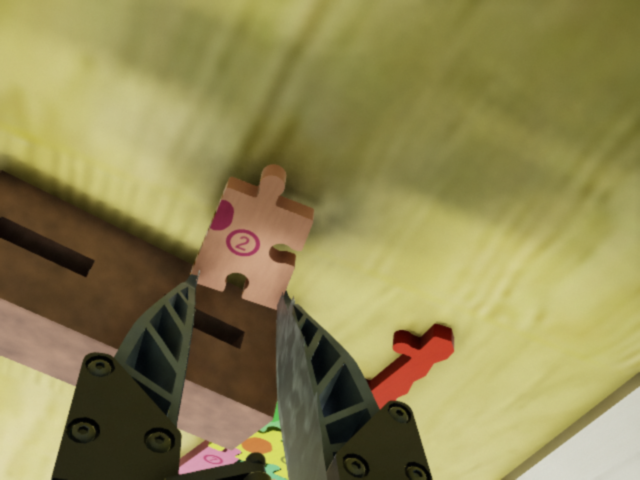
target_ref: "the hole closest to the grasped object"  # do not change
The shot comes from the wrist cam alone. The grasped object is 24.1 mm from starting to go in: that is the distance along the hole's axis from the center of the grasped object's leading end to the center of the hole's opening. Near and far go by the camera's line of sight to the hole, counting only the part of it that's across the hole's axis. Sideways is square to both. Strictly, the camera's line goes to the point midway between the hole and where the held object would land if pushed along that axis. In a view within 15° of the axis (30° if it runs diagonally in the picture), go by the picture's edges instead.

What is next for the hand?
Tilt the grasped object's back end 13° right and 7° towards the camera, pivoting on its leading end. Shift the grasped object 1 mm left. Then slide it straight in.

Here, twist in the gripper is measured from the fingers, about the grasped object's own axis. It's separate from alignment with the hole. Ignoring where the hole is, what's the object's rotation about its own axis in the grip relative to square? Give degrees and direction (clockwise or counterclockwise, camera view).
6° clockwise

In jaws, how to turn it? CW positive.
-6°
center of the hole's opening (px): (202, 321)
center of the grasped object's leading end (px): (234, 289)
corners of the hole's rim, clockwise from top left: (164, 293), (244, 331), (240, 349), (157, 310)
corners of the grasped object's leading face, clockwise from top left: (191, 268), (279, 297), (277, 310), (187, 280)
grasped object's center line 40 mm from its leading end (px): (278, 196)
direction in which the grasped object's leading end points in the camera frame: [-0.39, 0.72, 0.57]
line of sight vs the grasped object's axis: 48°
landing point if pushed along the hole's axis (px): (204, 322)
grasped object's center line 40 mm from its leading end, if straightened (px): (295, 221)
